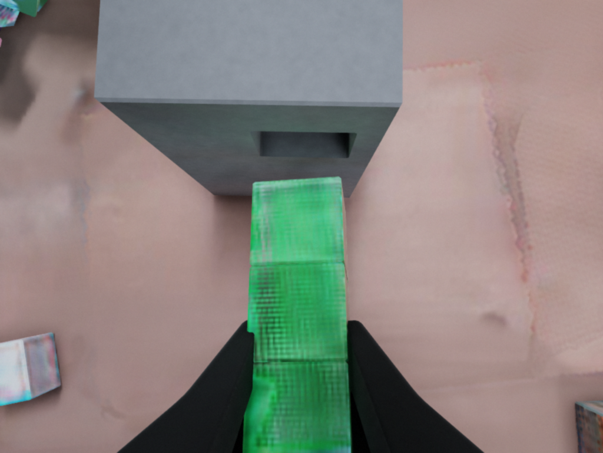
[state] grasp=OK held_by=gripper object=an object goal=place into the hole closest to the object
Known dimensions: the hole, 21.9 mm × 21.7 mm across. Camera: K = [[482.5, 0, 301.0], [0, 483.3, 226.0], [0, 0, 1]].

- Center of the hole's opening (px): [303, 145]
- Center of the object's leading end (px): [302, 196]
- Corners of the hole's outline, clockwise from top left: [249, 131], [357, 132], [348, 158], [260, 156]
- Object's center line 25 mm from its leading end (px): [302, 297]
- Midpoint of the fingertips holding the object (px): [302, 341]
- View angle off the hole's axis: 75 deg
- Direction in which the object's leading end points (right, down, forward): [0.00, -0.93, 0.36]
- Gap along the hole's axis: 10 mm
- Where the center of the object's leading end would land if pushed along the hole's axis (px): [302, 156]
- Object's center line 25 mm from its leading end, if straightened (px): [299, 300]
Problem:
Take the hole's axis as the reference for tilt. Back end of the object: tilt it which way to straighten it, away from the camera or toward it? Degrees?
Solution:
Away from the camera, 16°
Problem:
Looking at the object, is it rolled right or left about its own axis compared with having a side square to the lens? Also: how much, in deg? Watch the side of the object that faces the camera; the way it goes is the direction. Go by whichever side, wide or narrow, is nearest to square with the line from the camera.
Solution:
8 deg left
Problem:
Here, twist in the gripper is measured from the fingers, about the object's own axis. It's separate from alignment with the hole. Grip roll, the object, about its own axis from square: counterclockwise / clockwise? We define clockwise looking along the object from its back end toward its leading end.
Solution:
Counterclockwise
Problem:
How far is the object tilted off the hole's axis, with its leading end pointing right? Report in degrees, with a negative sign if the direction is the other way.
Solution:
-1
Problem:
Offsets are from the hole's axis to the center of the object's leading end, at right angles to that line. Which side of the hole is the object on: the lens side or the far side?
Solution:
the far side
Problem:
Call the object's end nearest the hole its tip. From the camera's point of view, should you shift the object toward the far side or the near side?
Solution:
The near side
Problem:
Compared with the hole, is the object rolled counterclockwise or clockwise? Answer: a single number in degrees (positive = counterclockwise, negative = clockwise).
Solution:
7
